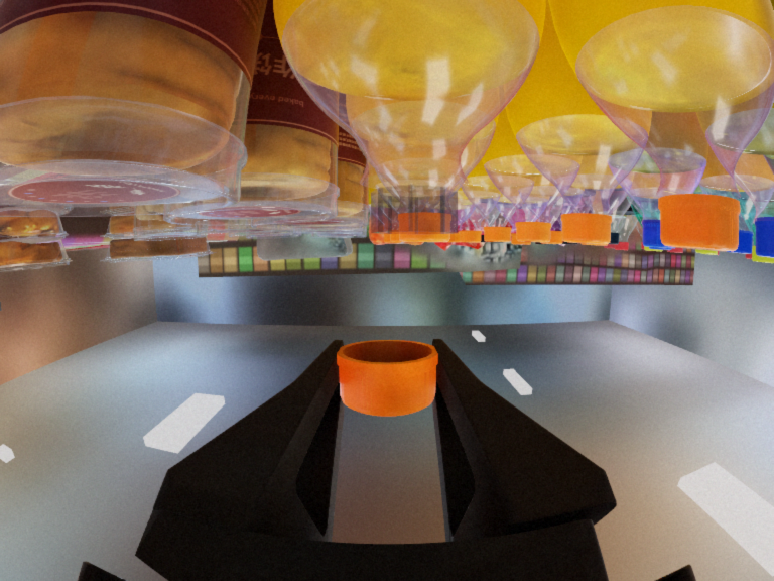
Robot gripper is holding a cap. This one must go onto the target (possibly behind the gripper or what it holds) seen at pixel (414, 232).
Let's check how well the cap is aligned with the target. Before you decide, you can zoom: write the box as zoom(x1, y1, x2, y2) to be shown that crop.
zoom(250, 170, 550, 470)
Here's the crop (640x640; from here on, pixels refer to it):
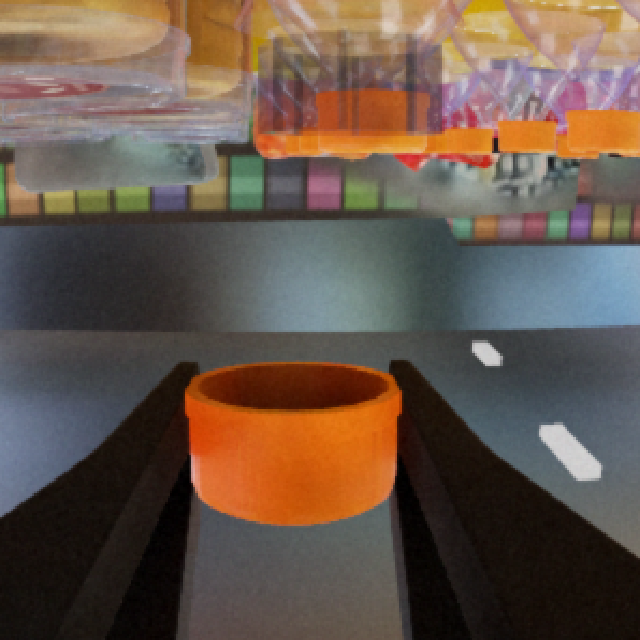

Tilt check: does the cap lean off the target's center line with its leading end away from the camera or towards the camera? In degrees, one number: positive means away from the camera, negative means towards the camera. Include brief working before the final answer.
If it were straight, the cap would be seen about 108° from end-on
It's seen about 104° from end-on
Its rear end leans 108 - 104 = 4° towards the camera, so its leading end points away from the camera
Final answer: 4

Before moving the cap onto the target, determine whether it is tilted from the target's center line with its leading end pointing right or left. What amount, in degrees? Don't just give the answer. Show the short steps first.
Leading end at (293, 384)
10 mm back along its center line: (293, 449)
If it were straight, that would be at (293, 448)
The difference has a component of 0.5 px right
At about 6.75 px/mm, that's 0.5 / 6.75 = 0.1 mm
Its rear end leans asin(0.1 / 10) = 1° that way, so its leading end points left
Final answer: 1 degree left
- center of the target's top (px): (349, 133)
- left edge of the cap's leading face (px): (185, 383)
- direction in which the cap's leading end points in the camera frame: [-0.01, -1.00, -0.07]
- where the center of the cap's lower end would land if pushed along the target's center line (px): (292, 132)
